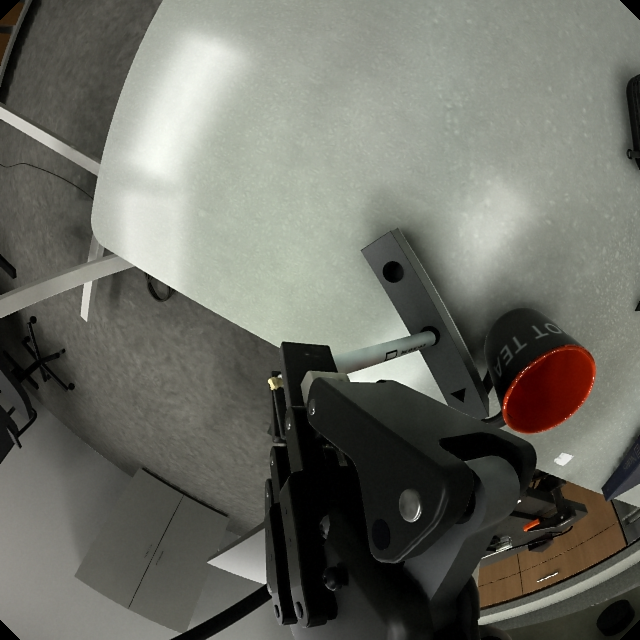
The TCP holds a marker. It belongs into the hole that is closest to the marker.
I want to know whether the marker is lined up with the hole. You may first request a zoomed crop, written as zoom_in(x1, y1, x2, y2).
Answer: zoom_in(380, 310, 480, 410)
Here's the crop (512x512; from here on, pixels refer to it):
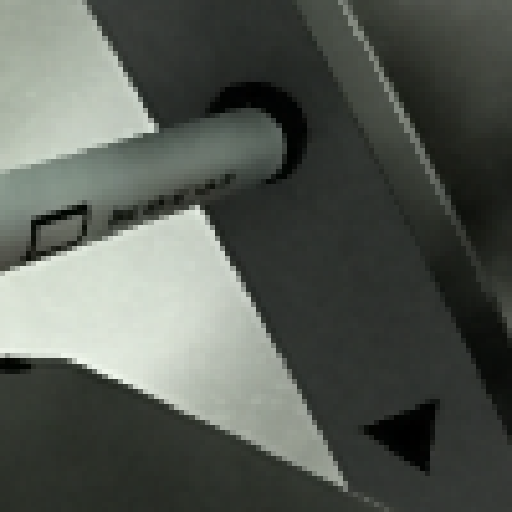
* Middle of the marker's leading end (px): (254, 144)
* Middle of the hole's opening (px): (254, 134)
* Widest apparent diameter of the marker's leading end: 78 px
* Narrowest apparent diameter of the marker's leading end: 66 px
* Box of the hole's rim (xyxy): [201, 81, 308, 185]
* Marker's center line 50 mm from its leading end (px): (40, 211)
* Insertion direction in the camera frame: [0.47, -0.31, 0.83]
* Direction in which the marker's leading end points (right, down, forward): [0.76, -0.11, 0.64]
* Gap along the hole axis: 0.0045 m
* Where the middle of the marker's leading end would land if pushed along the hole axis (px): (258, 132)

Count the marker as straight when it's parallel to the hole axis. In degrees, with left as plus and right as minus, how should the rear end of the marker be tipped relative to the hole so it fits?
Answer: -23°

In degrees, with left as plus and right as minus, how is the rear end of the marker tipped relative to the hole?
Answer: +23°

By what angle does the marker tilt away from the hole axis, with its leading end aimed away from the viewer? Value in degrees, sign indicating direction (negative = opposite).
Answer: 2
